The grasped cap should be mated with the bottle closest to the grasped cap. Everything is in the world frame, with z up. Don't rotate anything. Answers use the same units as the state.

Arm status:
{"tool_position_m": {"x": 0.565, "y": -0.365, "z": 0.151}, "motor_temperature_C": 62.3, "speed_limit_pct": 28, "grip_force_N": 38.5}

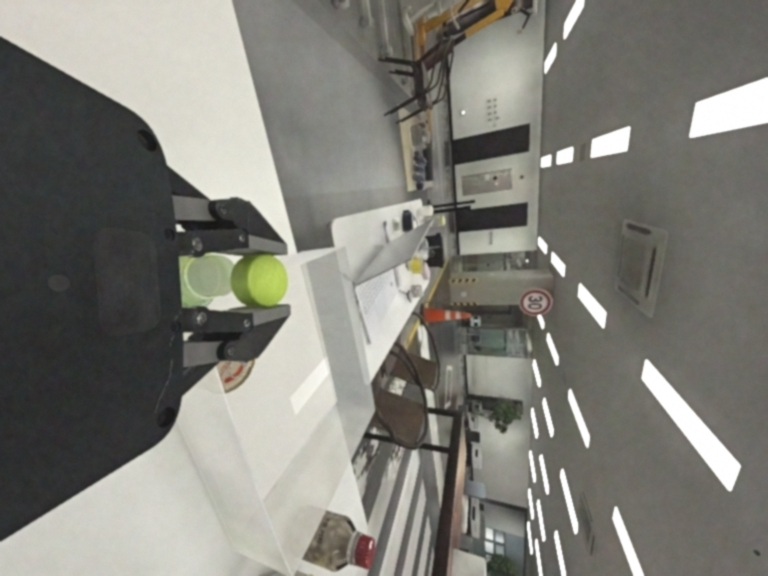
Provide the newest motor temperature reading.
62.3 C

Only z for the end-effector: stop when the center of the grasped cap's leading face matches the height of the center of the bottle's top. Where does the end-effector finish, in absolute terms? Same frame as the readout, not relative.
{"x": 0.565, "y": -0.365, "z": 0.122}
